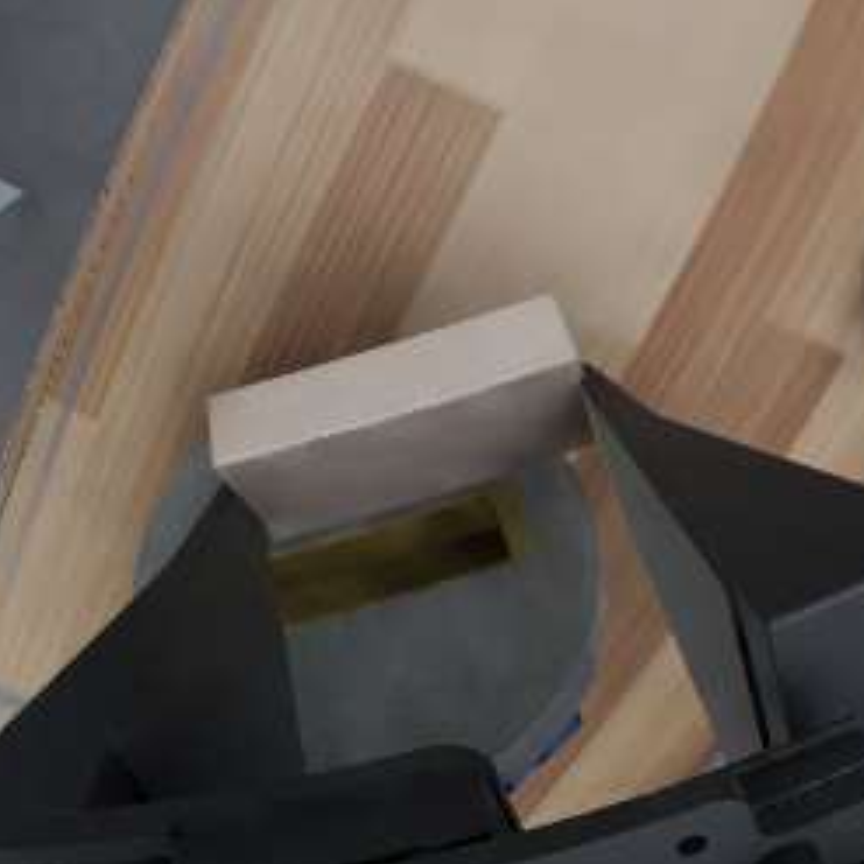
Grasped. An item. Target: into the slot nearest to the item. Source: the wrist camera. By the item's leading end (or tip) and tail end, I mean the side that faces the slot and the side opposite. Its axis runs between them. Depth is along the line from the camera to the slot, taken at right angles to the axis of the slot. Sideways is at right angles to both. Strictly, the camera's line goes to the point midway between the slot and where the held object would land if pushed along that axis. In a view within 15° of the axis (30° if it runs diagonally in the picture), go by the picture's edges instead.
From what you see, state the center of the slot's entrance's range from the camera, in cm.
19.4 cm
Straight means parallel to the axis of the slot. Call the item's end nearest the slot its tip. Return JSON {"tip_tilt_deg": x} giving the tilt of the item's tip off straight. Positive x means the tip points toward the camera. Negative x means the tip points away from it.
{"tip_tilt_deg": 3.2}
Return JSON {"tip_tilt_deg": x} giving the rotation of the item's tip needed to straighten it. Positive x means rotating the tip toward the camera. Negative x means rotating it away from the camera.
{"tip_tilt_deg": -3.2}
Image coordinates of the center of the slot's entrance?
[352, 571]
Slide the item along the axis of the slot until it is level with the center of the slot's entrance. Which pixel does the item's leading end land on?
[448, 508]
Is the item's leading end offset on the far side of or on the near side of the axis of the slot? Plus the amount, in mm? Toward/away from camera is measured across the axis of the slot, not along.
Far side, 0.2 mm
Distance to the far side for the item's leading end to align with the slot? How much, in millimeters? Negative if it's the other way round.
-0.2
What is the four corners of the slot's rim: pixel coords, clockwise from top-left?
[205, 577], [490, 492], [511, 559], [215, 643]
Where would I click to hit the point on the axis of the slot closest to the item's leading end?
[320, 535]
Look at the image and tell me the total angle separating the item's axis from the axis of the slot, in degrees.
3.5°
